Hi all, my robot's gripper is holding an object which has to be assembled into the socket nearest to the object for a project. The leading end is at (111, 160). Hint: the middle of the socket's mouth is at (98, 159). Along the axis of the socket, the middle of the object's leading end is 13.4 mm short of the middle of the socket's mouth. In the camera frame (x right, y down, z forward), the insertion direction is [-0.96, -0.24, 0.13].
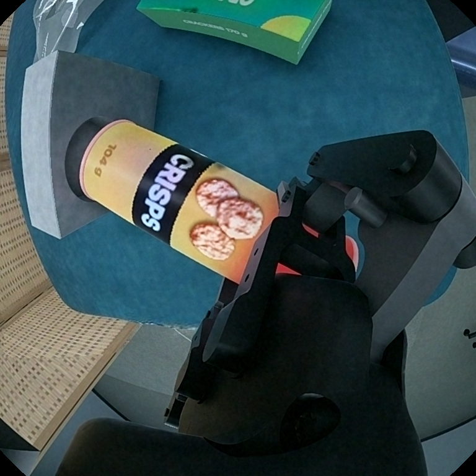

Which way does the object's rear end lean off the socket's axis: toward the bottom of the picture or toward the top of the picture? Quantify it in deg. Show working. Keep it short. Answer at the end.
Leading end at (111, 160)
50 mm back along its center line: (167, 190)
If it were straight, that would be at (171, 167)
The difference has a component of 23.6 px toward the bottom of the picture
At about 1.63 px/mm, that's 23.6 / 1.63 = 14.5 mm
Its rear end leans asin(14.5 / 50) = 17° that way, so its leading end points toward the top of the picture
Answer: down, 17°

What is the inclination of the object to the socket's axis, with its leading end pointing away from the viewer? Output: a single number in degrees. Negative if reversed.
-5

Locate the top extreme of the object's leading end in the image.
(128, 120)

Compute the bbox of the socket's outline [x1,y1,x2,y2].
[64, 116, 126, 202]

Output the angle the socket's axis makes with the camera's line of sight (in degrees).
43°

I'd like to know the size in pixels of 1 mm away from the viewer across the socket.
0.9

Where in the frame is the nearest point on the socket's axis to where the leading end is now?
(111, 160)

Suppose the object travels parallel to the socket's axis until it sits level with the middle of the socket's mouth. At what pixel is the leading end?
(99, 159)

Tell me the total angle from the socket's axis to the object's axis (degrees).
17°
